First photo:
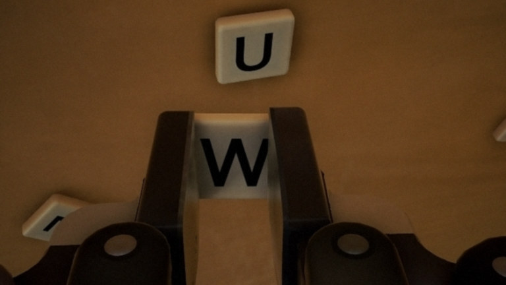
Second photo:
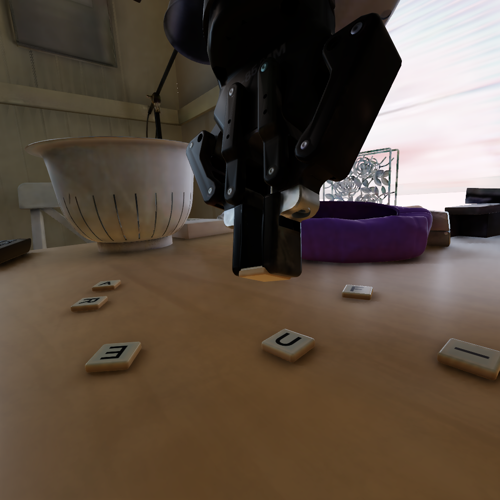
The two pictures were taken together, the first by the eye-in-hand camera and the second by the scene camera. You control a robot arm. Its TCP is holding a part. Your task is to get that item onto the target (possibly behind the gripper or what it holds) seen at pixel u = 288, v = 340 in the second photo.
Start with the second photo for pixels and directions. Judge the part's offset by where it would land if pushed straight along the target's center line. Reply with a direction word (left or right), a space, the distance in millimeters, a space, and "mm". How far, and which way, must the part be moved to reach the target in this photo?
right 9.9 mm
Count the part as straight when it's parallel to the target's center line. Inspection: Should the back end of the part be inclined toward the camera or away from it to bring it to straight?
The back end should be inclined 25° toward the camera.
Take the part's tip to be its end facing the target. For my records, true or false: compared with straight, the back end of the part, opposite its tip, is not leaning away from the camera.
False
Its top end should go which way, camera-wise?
Toward the camera.
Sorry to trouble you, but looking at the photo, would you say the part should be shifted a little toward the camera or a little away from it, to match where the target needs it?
toward
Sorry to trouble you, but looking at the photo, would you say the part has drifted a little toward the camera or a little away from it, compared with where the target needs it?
away
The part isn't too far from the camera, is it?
Yes, it is.
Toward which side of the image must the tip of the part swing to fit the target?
Right
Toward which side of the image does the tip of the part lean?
Left
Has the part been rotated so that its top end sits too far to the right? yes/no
yes
